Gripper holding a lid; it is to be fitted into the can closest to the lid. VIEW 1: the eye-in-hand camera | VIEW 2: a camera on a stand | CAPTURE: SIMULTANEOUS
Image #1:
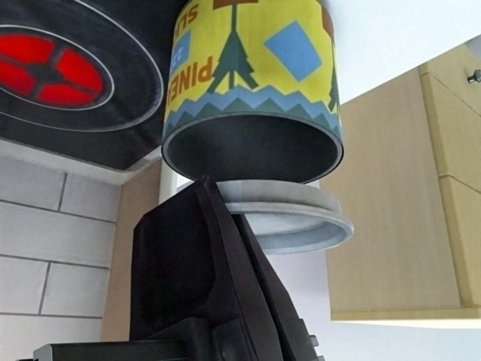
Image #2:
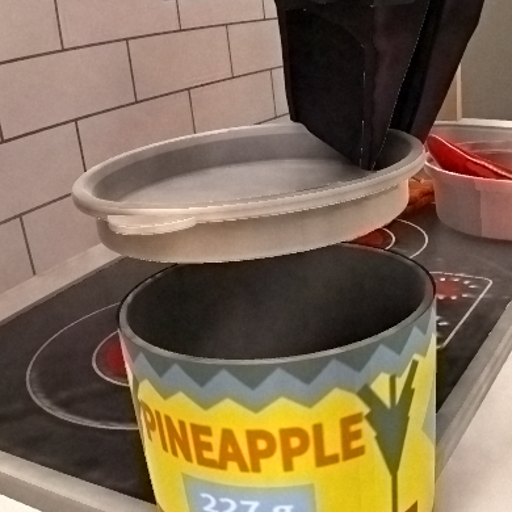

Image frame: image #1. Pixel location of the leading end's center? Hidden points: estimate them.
[253, 209]

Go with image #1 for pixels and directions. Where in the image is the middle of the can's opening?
[251, 159]

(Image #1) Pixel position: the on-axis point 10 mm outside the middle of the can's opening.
[251, 186]

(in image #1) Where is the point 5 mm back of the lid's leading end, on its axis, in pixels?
[253, 224]

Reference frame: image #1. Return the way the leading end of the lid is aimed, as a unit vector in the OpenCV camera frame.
[0.01, -0.93, 0.36]

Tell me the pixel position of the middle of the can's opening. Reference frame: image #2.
[274, 290]

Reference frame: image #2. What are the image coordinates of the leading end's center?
[252, 206]

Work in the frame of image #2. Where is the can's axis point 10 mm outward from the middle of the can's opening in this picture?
[270, 242]

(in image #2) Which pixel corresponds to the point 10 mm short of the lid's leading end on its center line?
[246, 155]

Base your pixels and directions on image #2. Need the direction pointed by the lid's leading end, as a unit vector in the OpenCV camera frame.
[0.08, 0.86, 0.50]

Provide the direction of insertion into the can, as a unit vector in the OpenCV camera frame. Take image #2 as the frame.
[0.06, 0.87, 0.48]

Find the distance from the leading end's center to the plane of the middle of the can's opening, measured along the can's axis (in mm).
17.6 mm

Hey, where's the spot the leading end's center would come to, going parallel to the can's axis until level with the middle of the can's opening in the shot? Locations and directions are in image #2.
[261, 293]

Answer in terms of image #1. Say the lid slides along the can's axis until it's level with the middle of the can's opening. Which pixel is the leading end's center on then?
[253, 162]

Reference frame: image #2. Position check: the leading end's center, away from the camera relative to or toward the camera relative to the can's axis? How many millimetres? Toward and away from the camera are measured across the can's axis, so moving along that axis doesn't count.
Toward, 1.1 mm

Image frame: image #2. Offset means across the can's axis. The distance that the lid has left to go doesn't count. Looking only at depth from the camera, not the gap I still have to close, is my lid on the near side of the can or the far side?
It's on the near side.

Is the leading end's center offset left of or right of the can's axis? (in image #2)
Left

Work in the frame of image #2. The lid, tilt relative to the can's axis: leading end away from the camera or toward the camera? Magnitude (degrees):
Away, 1°

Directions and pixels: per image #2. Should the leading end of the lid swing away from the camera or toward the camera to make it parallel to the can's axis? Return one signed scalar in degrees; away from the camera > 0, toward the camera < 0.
-1

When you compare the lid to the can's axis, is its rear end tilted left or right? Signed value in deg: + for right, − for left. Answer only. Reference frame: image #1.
1

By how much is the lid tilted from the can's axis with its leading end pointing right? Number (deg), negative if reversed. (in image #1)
-1
